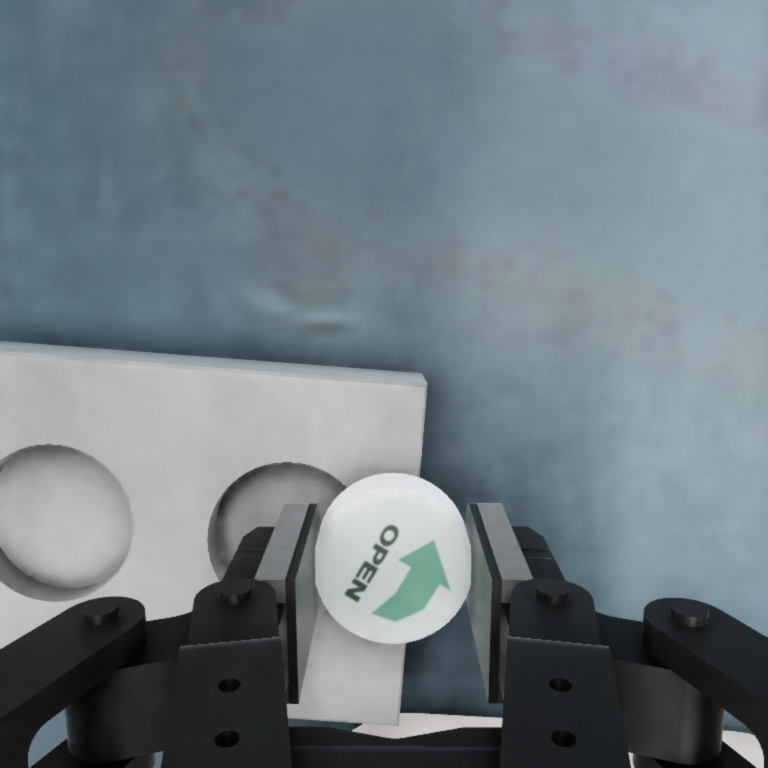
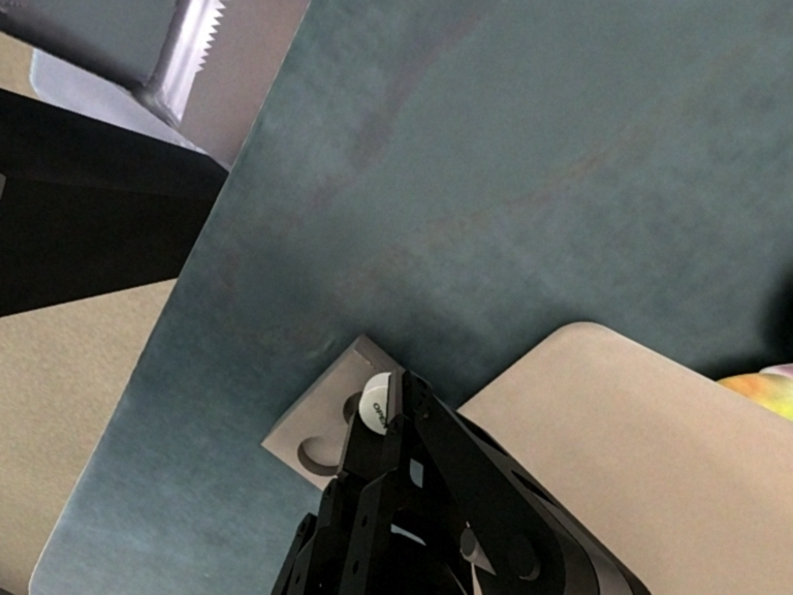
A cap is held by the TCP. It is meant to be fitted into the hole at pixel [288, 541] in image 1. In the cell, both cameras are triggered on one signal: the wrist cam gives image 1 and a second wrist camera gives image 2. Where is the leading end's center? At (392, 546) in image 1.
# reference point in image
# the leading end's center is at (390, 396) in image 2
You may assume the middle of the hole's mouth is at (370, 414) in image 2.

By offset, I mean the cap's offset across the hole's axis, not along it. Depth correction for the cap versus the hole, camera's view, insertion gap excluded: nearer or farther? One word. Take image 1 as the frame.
farther

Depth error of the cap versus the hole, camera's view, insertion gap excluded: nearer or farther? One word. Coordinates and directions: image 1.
nearer

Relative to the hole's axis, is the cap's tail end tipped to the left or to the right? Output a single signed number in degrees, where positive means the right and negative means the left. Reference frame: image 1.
-1

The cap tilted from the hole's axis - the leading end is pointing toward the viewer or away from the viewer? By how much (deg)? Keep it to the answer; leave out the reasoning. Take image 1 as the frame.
Away, 1°

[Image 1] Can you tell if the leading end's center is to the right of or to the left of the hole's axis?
Right

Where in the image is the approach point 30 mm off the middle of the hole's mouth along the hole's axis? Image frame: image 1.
(267, 593)

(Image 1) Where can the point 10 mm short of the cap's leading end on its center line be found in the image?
(393, 561)

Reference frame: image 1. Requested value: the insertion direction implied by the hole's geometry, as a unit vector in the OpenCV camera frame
[0.00, -0.11, 0.99]

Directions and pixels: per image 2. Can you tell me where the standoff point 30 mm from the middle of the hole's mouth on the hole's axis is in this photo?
(359, 455)

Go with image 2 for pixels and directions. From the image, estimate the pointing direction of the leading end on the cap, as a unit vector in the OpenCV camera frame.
[0.11, -0.27, 0.96]

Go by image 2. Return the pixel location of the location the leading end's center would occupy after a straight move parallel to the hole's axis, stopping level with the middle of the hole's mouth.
(391, 391)

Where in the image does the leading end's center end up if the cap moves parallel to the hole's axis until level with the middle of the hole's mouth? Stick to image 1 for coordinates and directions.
(392, 539)

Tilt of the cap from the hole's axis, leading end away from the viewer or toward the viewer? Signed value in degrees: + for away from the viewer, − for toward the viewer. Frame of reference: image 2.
0
